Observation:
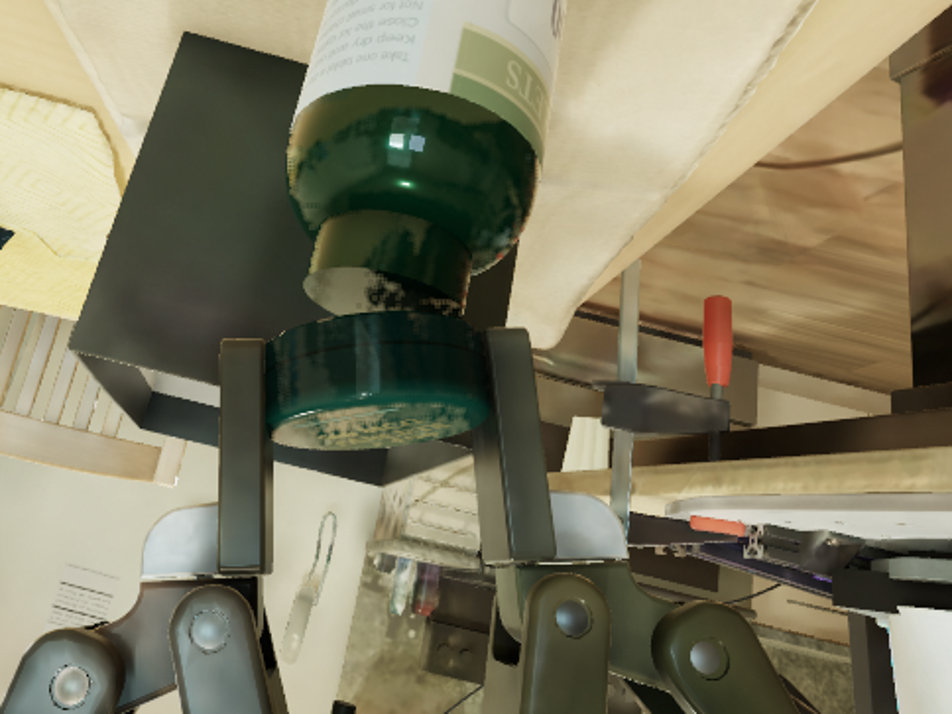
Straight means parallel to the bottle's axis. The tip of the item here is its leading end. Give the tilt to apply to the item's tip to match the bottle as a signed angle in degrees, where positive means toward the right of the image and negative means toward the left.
+17°
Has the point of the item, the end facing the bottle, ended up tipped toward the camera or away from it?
Away from it
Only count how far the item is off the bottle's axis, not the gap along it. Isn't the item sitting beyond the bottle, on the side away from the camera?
No
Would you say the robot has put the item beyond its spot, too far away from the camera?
No
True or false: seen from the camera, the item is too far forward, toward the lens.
True
